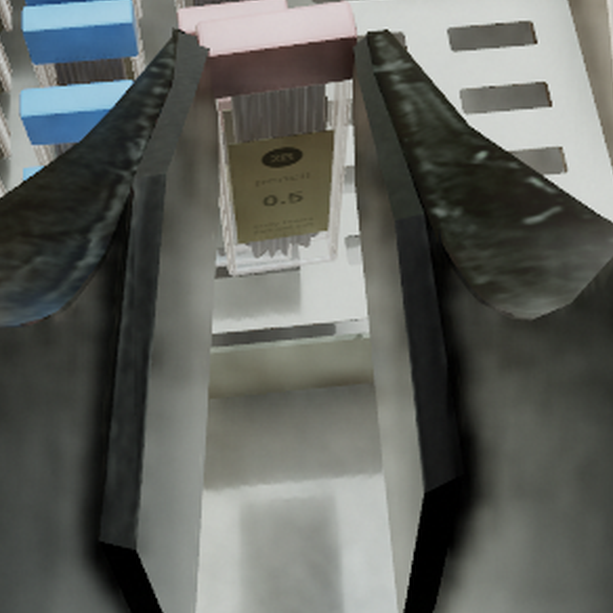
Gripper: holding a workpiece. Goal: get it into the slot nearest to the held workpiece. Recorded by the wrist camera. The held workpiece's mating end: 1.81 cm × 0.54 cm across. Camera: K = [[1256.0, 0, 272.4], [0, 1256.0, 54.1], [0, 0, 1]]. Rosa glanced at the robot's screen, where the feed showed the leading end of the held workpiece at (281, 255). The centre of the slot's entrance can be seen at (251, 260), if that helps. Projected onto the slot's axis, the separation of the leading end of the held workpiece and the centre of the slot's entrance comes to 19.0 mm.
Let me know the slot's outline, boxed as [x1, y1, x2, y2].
[202, 241, 300, 279]
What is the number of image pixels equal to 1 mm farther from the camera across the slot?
5.2
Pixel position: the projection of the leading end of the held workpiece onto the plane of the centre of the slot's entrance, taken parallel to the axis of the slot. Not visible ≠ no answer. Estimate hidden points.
(280, 293)
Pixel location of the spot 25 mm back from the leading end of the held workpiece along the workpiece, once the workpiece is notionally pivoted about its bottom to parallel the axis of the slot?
(282, 194)
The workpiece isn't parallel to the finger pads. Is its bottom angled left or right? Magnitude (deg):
0 deg
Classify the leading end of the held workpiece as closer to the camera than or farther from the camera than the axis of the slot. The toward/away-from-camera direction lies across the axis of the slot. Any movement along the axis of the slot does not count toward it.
Closer
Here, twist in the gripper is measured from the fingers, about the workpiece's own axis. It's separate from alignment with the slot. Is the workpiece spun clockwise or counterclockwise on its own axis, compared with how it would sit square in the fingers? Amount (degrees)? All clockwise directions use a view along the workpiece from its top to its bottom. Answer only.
8 deg counterclockwise
